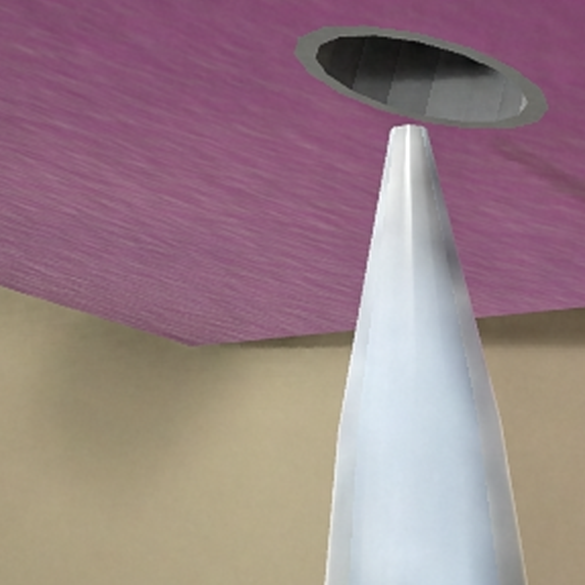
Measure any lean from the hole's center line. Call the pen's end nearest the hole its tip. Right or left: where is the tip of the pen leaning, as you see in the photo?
left
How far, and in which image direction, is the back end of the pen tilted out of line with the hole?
16° to the right
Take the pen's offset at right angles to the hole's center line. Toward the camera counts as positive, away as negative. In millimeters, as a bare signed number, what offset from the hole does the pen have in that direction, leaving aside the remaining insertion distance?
-2
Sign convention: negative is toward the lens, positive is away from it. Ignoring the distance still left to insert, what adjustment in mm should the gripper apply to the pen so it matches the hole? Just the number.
-2
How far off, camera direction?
2 mm too far from the camera.
